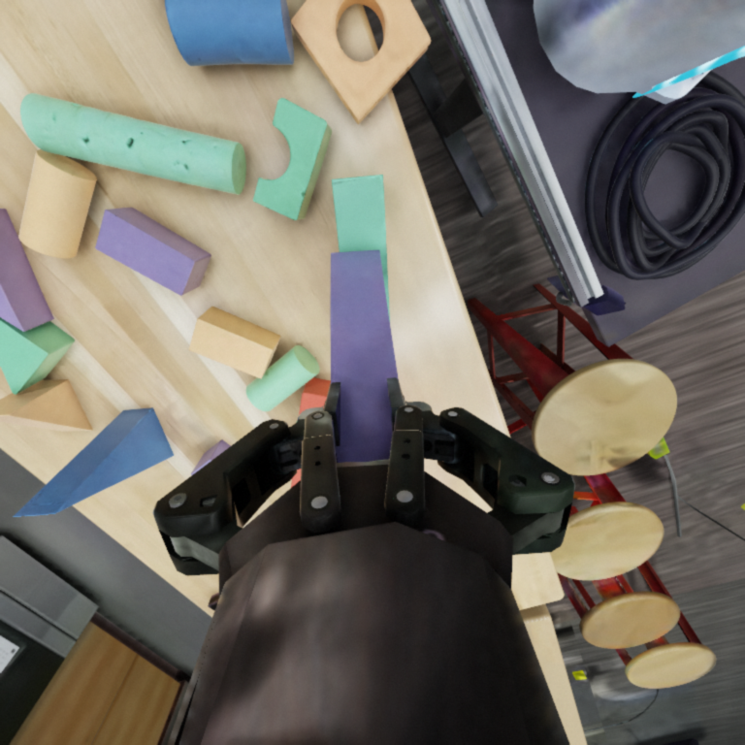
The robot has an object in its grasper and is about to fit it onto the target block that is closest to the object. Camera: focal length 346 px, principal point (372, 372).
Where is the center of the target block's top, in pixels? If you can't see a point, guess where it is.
(365, 284)

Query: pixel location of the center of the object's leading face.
(358, 299)

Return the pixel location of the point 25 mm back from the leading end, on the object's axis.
(358, 308)

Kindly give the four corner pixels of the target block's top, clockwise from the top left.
(330, 178), (383, 174), (392, 367), (351, 370)

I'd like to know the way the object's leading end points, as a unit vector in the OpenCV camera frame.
[-0.02, -0.47, 0.88]

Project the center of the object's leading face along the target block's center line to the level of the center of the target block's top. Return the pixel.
(358, 298)

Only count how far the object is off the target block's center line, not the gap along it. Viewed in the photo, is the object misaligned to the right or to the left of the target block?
Left

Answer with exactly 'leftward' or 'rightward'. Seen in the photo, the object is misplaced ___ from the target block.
leftward

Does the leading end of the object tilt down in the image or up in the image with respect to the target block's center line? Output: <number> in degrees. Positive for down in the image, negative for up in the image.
0.0

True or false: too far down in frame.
True

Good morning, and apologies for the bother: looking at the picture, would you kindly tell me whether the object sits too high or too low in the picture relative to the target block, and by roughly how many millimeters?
Too low, by 11.2 mm

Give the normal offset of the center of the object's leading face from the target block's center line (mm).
12.5
